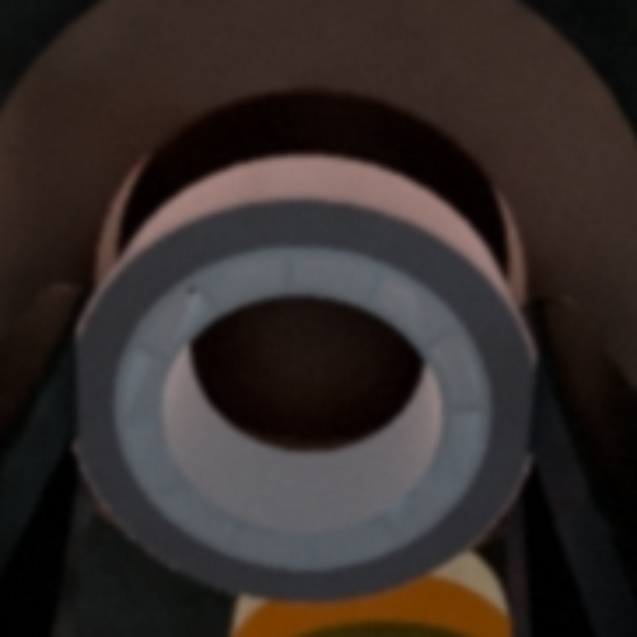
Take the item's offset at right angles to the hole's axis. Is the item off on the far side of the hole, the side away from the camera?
Yes
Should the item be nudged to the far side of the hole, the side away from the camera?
No
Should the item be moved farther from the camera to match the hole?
No
